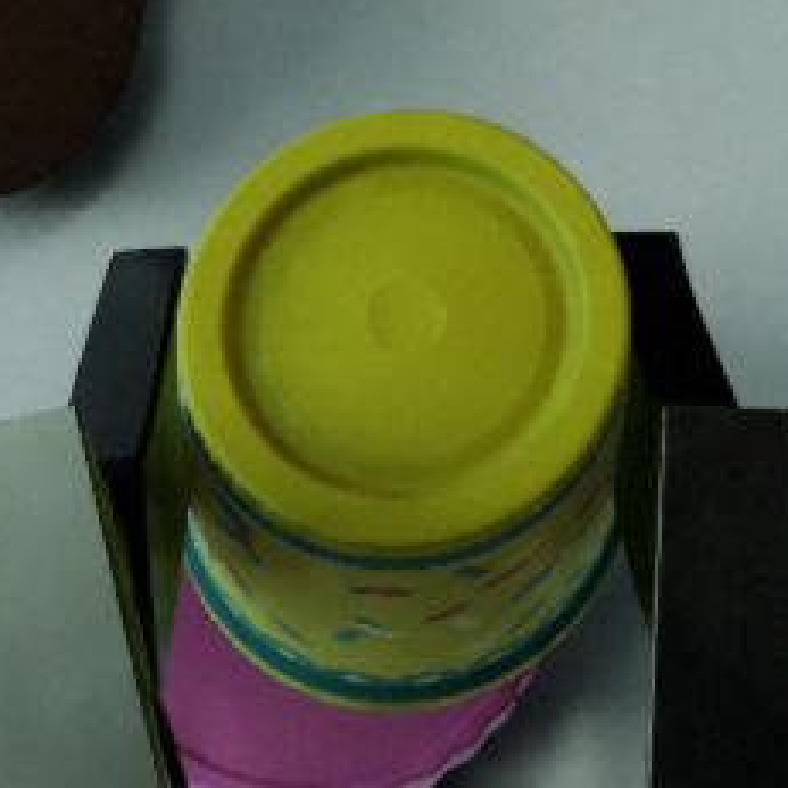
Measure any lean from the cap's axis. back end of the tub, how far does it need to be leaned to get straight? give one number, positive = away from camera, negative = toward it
+7°

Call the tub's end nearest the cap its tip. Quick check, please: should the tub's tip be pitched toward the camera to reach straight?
Yes

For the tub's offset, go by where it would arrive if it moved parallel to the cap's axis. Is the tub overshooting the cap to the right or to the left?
right

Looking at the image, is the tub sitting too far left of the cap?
No

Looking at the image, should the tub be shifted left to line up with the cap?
Yes

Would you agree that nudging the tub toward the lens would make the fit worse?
No

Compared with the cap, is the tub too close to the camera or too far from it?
Too far

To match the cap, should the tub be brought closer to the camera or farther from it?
Closer
